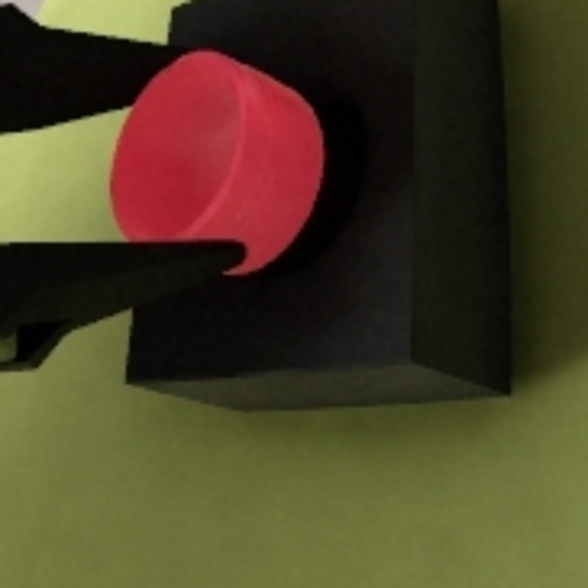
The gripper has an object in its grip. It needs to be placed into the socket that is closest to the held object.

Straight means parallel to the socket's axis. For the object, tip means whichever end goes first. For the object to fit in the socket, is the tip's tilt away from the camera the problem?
No
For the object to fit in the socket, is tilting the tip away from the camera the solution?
Yes
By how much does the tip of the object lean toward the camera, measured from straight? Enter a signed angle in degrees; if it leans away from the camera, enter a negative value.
3°
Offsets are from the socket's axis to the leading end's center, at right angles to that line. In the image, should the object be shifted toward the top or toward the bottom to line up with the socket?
Toward the top
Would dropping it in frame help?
No
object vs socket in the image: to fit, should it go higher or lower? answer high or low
high
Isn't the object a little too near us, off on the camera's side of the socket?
No
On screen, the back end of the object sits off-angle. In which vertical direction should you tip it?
Up
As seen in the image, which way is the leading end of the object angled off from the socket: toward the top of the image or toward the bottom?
top
